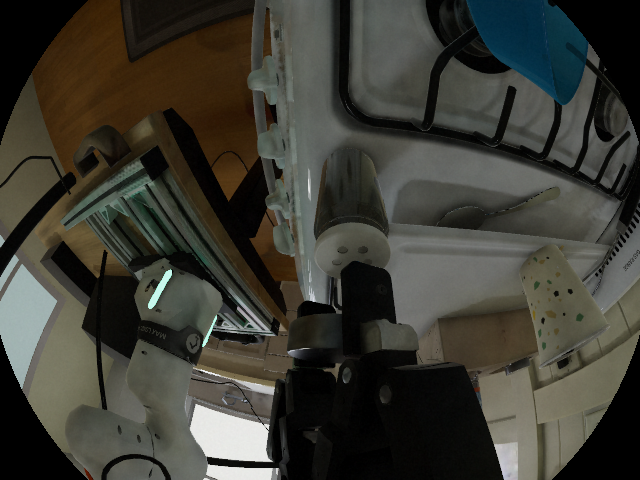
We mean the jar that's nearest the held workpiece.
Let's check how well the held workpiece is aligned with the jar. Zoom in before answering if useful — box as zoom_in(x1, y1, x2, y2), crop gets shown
zoom_in(240, 170, 450, 380)
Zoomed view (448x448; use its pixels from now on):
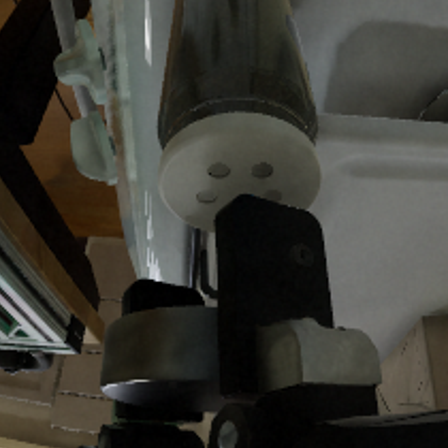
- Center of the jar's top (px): (239, 190)
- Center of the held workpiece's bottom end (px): (206, 338)
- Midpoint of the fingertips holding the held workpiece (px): (207, 249)
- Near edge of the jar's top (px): (241, 128)
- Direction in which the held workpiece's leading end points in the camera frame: [0.06, -0.78, 0.62]
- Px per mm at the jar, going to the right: 4.2
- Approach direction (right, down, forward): [0.08, -0.71, 0.70]
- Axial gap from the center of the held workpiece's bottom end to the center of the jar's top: 0.032 m
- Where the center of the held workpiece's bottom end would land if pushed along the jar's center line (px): (210, 222)
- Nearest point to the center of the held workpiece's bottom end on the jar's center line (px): (240, 314)
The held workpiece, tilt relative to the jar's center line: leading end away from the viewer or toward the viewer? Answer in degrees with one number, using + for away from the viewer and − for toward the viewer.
-7
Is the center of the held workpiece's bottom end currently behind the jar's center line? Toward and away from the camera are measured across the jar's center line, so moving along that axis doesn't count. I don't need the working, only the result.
Yes
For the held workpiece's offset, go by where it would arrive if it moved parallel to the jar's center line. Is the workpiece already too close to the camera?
No
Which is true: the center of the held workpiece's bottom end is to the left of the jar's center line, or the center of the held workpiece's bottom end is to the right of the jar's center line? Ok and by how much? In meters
Left, 0.007 m
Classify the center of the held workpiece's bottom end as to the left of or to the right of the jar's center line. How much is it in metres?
Left, 0.007 m
